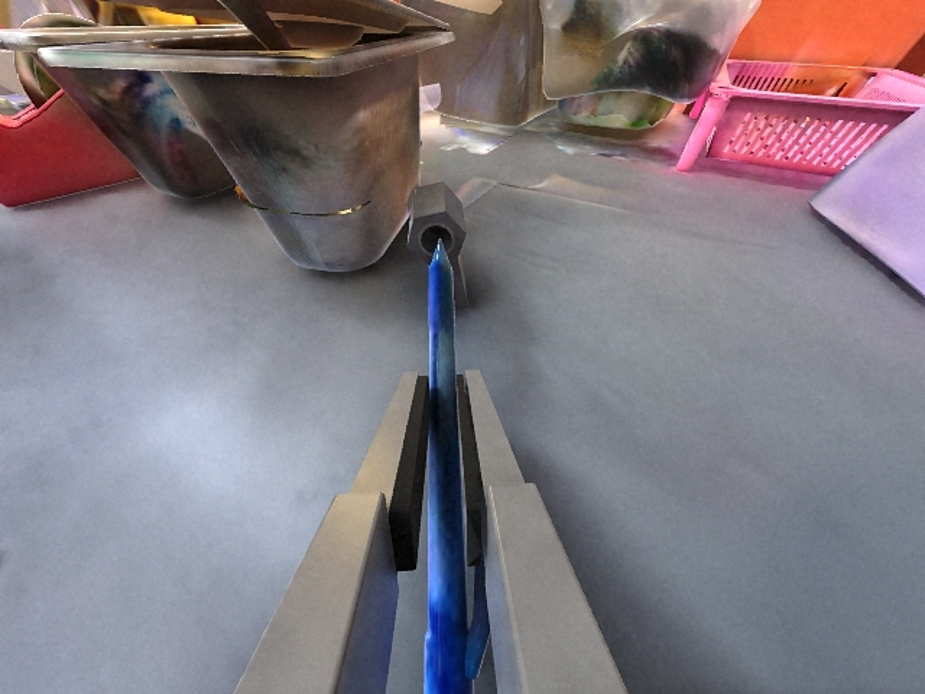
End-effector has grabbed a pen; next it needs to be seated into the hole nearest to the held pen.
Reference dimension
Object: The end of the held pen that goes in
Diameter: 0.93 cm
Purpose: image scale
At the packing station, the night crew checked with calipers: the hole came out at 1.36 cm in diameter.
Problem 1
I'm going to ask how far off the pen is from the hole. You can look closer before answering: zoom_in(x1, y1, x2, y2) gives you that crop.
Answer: zoom_in(380, 170, 530, 320)
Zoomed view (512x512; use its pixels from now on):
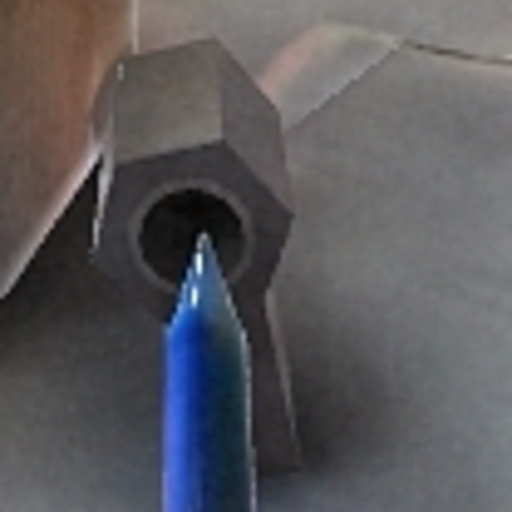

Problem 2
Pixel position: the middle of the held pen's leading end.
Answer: x=204, y=235

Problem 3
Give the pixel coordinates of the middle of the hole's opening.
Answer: x=192, y=241

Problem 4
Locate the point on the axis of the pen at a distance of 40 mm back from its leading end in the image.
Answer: x=211, y=493

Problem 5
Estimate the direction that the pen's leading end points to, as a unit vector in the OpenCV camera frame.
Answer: [-0.06, -0.87, 0.49]

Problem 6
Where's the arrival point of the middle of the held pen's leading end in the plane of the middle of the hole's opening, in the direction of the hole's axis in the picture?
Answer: x=203, y=224

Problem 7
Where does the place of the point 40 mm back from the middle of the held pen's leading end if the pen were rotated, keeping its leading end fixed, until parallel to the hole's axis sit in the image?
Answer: x=211, y=444

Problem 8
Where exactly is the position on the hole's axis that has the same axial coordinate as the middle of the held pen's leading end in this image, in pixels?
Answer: x=192, y=252

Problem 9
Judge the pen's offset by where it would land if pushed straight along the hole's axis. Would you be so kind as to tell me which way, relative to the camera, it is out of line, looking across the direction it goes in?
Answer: Toward the camera

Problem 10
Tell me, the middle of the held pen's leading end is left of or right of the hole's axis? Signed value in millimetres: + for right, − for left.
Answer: 1

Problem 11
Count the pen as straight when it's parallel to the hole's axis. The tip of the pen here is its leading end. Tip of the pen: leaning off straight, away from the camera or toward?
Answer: Toward

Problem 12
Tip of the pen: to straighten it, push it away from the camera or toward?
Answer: Away
